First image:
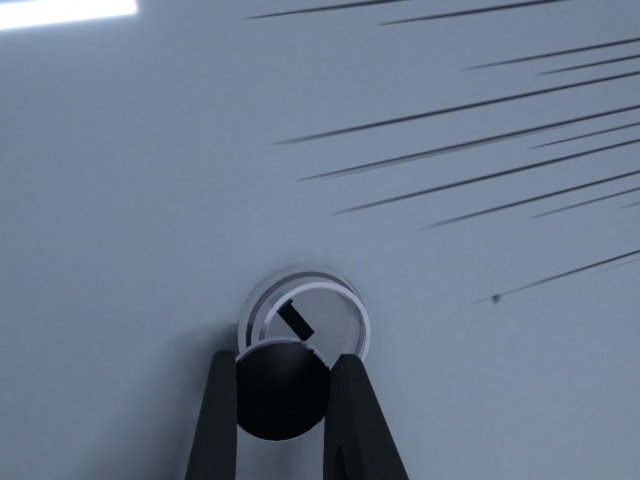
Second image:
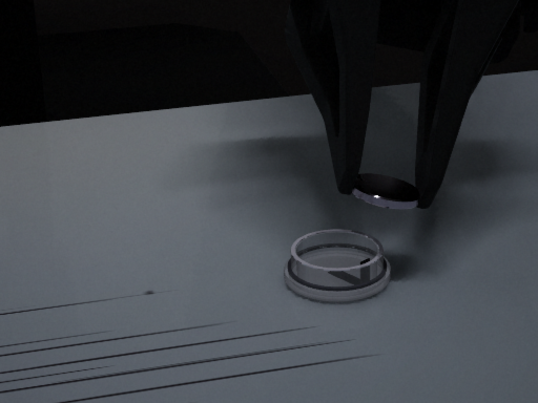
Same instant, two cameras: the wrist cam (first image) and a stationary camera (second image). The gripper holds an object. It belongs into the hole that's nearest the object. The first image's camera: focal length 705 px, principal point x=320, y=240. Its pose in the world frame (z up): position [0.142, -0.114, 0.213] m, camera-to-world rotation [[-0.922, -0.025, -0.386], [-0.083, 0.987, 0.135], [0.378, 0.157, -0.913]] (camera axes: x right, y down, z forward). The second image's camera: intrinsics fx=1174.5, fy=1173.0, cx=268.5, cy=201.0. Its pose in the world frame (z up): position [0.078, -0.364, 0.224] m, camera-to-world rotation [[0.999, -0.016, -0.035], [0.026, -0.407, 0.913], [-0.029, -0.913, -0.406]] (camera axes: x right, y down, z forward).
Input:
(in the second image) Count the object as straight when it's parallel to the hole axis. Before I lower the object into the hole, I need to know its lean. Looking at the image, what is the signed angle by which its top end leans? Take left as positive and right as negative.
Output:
-11.8°
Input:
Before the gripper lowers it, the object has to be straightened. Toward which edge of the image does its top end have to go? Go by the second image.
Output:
Left
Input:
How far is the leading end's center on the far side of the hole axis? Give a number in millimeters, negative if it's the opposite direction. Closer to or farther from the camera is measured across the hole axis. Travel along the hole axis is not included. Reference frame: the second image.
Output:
5
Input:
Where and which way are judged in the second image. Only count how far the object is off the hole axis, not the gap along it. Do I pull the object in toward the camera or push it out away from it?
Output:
Pull it in toward the camera, 5 mm.
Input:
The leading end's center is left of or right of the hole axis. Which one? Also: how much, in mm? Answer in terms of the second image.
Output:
Right, 13 mm
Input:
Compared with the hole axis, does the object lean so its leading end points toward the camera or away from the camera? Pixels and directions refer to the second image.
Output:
Toward
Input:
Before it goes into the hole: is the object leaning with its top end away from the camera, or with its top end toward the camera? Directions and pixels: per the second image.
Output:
away
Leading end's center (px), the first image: x=278, y=385
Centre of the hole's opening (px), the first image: x=316, y=340
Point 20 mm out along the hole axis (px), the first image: x=356, y=372
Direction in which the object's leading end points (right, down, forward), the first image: [-0.17, -0.21, 0.96]
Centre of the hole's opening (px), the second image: x=336, y=248
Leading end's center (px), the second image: x=383, y=197
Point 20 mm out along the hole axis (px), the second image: x=336, y=182
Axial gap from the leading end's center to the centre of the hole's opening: 14 mm
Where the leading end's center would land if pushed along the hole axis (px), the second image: x=382, y=241
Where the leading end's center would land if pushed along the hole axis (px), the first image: x=256, y=362
